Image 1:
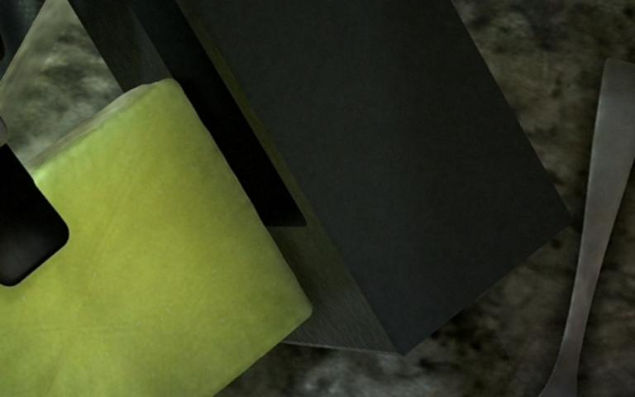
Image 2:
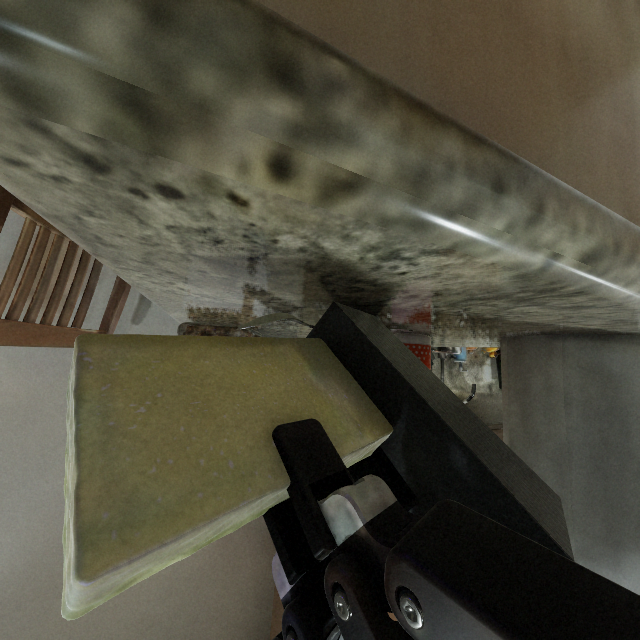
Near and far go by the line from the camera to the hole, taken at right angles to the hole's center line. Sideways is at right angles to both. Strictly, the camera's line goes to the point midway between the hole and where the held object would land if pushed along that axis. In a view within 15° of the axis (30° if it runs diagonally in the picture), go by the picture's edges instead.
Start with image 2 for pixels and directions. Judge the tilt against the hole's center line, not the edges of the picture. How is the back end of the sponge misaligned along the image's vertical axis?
Tilted down
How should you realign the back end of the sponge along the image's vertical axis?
Tilt it up
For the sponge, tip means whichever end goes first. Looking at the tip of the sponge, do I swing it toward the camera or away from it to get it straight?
Away
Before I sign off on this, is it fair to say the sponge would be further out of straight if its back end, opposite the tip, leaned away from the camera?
Yes
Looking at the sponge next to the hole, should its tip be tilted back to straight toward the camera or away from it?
Its tip should be tilted back away from the camera.
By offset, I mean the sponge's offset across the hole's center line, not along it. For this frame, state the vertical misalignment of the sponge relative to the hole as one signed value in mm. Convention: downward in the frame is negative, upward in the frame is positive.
+30 mm
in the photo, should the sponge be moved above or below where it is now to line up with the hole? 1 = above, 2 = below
2
